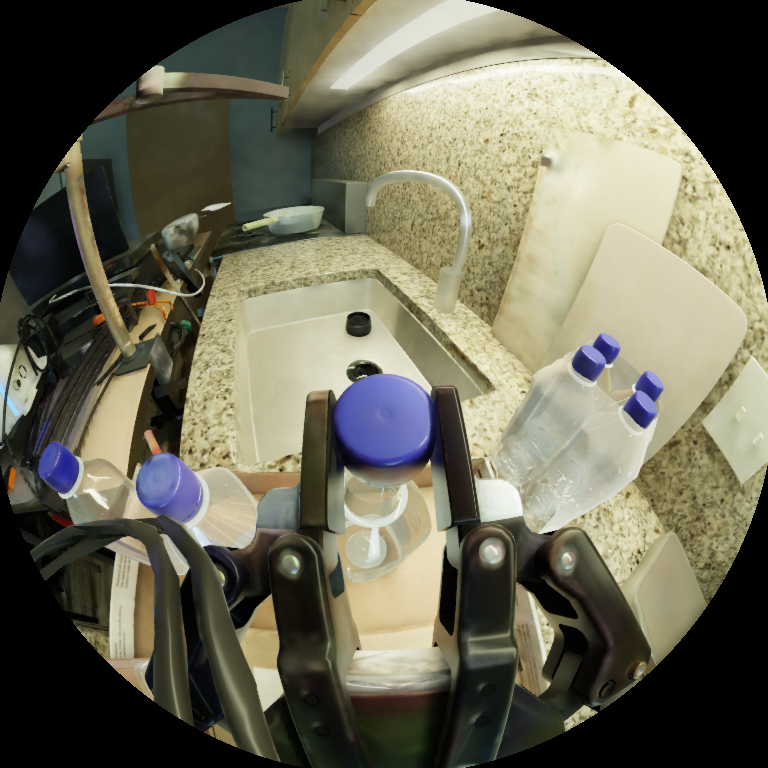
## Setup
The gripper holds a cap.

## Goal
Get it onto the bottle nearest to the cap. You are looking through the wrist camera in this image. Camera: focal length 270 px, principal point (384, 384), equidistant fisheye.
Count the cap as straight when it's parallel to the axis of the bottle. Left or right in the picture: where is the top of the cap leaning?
Left
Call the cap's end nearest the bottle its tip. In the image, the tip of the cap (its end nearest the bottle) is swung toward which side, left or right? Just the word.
right
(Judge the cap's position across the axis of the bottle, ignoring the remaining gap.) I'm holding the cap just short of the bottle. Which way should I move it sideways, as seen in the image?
Left.
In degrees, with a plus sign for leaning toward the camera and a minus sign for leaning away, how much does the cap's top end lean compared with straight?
+11°
